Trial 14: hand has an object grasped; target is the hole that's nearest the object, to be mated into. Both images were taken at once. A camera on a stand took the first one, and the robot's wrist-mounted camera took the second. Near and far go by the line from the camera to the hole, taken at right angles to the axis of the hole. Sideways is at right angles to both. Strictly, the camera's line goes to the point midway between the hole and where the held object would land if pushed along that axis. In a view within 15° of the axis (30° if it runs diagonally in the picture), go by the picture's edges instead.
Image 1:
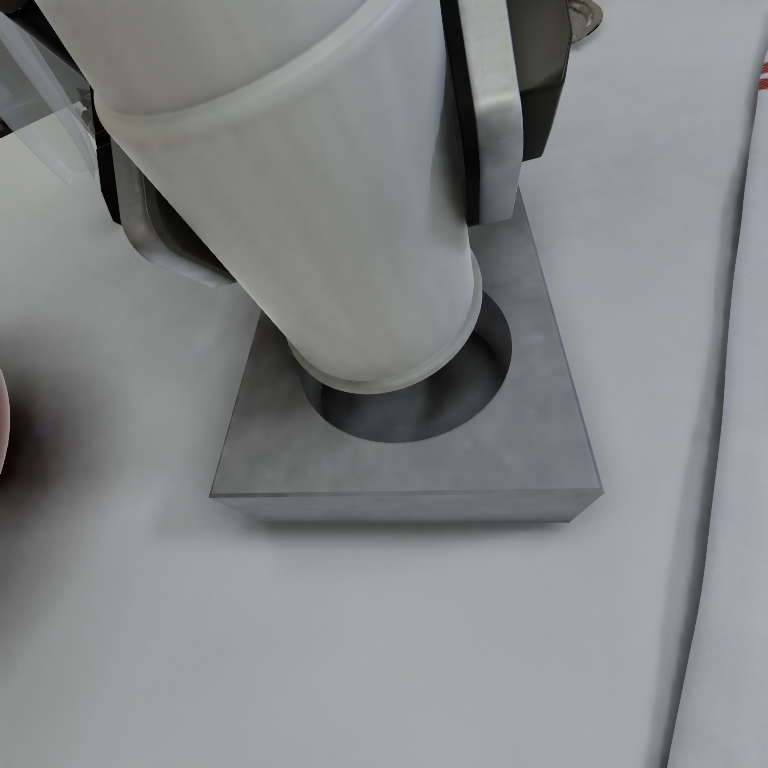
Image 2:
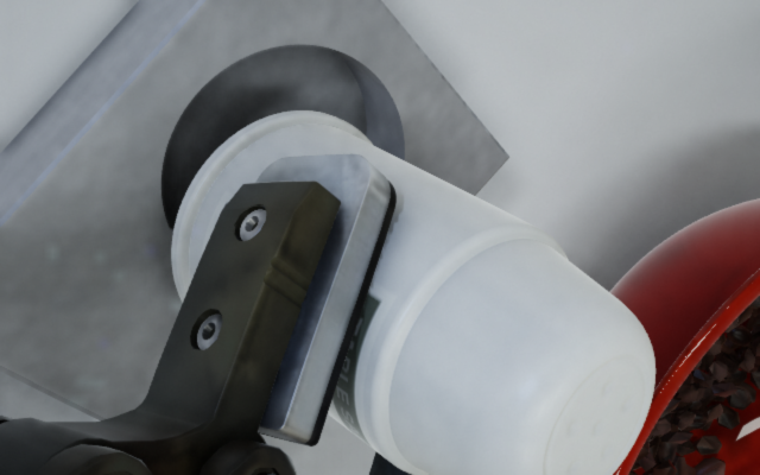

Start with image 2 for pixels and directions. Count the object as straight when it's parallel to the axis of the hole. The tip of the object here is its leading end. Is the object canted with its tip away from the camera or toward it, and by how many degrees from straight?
Tip toward the camera, 5°
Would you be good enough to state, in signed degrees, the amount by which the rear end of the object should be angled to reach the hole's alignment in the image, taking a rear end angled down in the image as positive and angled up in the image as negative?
+9°
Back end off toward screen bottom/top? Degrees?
Toward screen top, 9°
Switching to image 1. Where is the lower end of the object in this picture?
[379, 301]
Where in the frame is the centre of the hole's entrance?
[400, 343]
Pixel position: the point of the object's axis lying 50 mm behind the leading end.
[250, 35]
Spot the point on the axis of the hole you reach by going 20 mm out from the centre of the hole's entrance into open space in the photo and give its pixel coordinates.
[385, 275]
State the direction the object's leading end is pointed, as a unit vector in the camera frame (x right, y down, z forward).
[0.27, 0.38, 0.89]
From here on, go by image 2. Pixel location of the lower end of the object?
[285, 231]
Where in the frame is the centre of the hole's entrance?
[291, 174]
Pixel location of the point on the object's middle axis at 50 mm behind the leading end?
[475, 352]
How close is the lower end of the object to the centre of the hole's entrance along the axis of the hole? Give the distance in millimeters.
5.2 mm
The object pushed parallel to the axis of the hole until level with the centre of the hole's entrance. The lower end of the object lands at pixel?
[275, 220]
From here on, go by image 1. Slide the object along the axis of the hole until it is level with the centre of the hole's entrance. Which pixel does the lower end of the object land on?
[383, 317]
